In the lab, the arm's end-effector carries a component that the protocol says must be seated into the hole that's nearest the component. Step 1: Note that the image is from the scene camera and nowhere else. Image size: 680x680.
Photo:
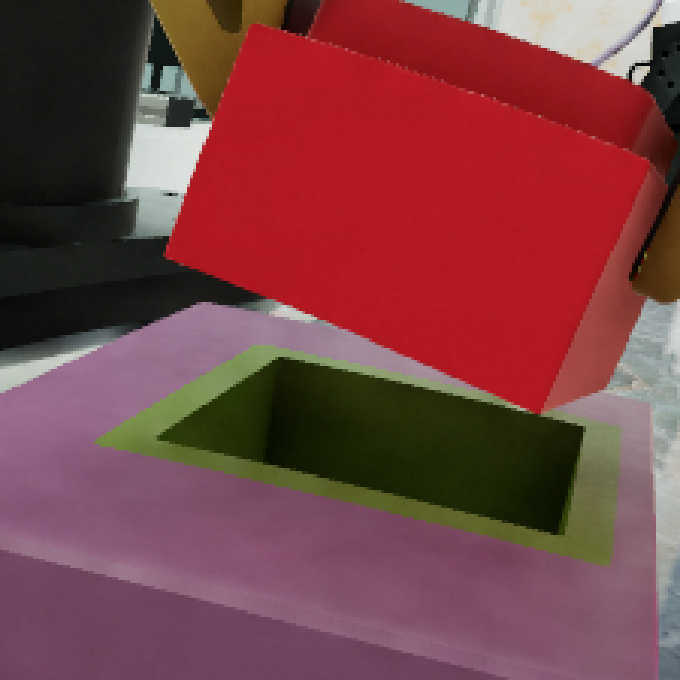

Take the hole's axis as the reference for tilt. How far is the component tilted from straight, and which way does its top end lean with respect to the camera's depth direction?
4 degrees, top end away from the camera
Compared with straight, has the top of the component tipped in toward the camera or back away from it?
It has tipped 4 degrees back away from the camera.
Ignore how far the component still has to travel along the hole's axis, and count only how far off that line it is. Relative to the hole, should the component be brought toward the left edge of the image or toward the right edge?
It should be brought toward the right edge.
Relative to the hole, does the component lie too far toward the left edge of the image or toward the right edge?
It lies too far toward the left edge.
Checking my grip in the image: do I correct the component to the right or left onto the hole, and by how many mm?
Right, 1 mm
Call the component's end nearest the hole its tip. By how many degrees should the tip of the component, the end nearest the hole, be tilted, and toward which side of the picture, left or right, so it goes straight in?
10° to the right
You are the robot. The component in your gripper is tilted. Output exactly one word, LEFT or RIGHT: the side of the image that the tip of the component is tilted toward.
LEFT
